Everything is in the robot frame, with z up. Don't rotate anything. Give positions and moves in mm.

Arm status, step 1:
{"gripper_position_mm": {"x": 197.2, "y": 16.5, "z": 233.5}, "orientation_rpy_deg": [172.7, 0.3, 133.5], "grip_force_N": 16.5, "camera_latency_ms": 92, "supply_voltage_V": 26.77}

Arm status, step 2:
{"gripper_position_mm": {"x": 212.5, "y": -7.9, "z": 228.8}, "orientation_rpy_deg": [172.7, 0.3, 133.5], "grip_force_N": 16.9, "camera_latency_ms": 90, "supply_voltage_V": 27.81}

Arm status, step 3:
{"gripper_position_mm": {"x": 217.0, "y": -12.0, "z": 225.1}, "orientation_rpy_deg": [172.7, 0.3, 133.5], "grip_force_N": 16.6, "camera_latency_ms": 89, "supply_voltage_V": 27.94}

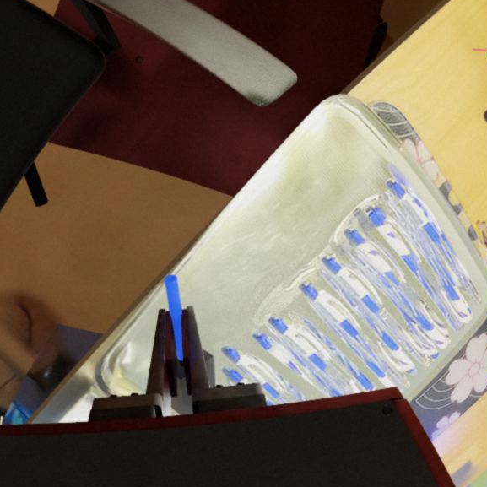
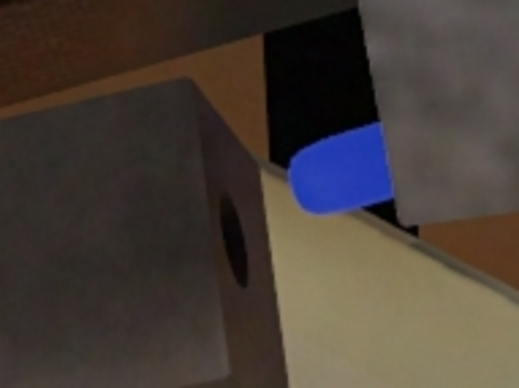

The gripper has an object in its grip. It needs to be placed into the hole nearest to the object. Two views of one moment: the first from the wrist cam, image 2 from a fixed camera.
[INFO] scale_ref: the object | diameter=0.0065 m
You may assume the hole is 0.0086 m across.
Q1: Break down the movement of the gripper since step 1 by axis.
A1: {"x": 19.8, "y": -28.5, "z": -8.4}
